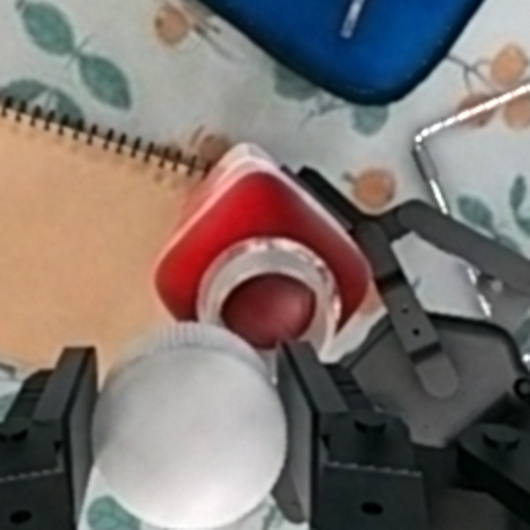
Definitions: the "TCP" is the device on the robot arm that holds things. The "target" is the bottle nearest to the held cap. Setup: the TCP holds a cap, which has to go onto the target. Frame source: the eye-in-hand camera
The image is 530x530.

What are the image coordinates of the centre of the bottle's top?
(272, 326)
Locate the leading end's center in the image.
(188, 409)
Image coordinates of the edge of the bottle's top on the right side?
(336, 323)
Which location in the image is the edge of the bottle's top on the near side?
(269, 264)
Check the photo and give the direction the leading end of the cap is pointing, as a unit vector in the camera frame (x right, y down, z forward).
[0.00, -0.10, 1.00]
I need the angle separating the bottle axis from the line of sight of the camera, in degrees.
19.2 degrees
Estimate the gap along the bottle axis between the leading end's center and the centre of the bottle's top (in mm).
29.1 mm
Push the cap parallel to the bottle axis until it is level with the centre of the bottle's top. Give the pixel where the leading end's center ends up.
(192, 361)
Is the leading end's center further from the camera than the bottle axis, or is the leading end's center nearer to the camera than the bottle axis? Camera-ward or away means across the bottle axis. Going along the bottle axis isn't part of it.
Further
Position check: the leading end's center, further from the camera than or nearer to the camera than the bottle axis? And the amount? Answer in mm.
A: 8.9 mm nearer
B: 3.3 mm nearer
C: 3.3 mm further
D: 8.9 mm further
D
